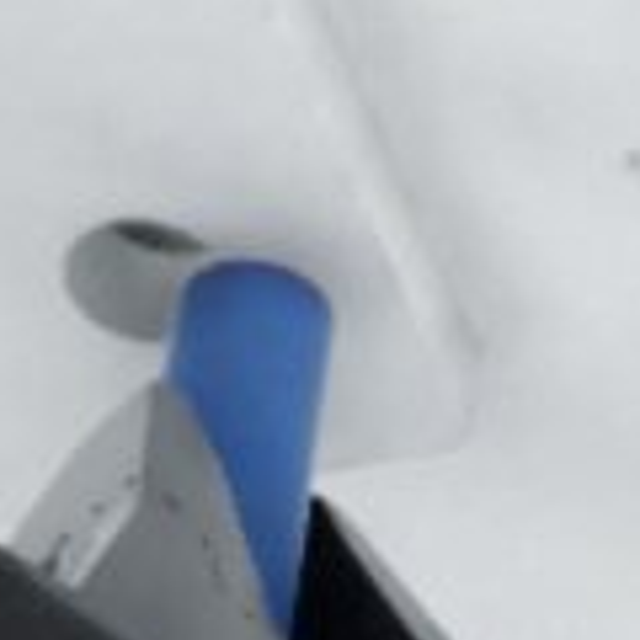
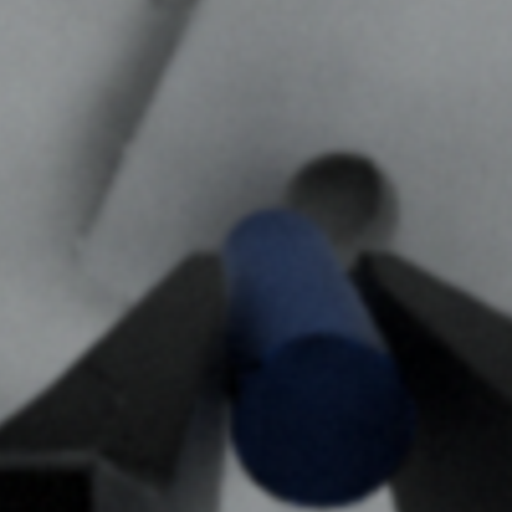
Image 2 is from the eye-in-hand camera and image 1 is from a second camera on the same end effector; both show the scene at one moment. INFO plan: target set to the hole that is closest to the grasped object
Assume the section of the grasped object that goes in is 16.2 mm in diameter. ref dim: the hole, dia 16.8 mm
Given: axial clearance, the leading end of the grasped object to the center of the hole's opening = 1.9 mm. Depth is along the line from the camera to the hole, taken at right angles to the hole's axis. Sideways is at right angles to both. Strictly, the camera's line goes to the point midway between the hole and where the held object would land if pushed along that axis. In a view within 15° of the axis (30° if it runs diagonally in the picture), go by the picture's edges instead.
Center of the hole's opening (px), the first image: (145, 283)
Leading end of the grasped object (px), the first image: (256, 316)
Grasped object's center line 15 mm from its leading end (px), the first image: (233, 423)
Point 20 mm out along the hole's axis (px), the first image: (109, 428)
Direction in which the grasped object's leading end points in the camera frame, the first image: [0.11, -0.58, 0.81]
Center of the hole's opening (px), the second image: (340, 212)
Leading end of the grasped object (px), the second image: (275, 262)
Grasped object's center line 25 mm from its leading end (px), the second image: (296, 324)
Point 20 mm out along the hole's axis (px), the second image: (364, 249)
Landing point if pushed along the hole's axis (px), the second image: (274, 259)
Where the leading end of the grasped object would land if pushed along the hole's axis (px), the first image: (258, 303)
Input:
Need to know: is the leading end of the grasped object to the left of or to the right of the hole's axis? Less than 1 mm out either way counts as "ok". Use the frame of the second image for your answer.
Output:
Left
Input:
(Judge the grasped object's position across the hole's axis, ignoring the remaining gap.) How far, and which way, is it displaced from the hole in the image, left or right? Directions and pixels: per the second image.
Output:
11.2 mm left
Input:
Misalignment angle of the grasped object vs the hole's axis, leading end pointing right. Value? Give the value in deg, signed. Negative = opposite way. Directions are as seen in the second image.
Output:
-1
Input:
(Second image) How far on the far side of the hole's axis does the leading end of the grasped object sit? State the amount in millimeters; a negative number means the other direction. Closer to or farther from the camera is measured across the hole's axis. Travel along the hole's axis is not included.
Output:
2.4
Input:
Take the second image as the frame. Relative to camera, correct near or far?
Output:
Near
